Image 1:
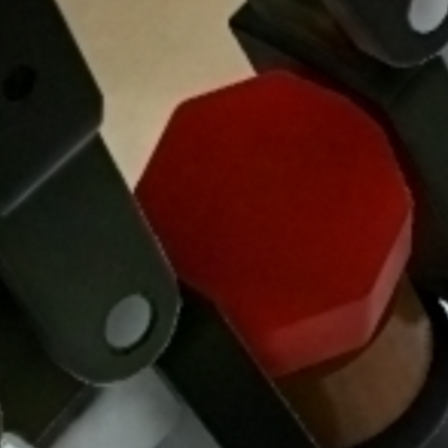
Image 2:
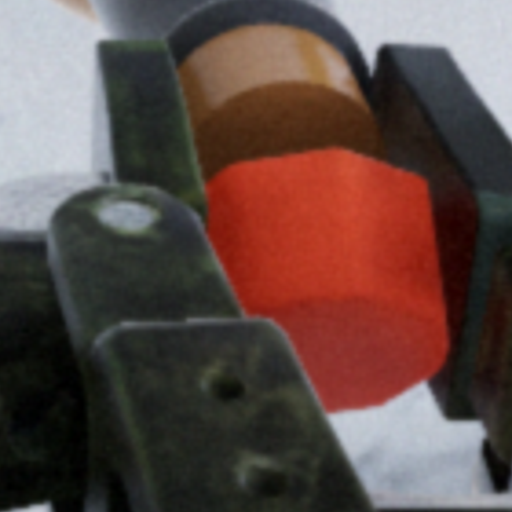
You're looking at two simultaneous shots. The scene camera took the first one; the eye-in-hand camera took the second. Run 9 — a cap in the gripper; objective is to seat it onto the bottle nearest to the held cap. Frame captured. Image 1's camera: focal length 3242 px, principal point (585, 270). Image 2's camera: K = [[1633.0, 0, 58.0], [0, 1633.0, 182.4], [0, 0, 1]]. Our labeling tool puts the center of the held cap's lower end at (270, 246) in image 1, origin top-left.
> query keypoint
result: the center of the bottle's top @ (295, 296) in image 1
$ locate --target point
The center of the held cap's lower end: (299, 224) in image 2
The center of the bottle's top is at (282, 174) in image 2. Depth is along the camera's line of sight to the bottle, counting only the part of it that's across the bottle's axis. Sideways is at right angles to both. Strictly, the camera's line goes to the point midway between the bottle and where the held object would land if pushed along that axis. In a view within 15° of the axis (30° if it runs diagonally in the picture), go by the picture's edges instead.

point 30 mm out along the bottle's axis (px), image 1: (184, 97)
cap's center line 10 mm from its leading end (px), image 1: (269, 210)
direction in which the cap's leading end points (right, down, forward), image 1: [-0.09, 0.30, 0.95]
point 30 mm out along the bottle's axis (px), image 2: (355, 363)
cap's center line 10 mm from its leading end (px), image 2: (312, 320)
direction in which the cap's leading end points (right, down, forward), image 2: [-0.03, -0.83, 0.55]
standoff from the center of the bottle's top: 8.2 mm
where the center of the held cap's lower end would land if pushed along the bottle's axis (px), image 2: (282, 178)
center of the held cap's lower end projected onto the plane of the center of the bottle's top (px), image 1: (298, 298)
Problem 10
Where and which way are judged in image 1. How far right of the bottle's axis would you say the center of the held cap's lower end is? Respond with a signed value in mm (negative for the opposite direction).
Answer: 0.2
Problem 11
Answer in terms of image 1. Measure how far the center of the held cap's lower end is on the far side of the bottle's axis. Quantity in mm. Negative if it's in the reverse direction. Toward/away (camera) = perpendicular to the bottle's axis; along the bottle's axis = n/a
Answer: -0.4
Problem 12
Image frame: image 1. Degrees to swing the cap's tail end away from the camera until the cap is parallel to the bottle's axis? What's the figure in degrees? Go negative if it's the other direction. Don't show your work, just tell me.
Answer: 25
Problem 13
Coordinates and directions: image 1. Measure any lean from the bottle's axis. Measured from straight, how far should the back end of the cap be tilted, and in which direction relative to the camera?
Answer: 25°, away from the camera
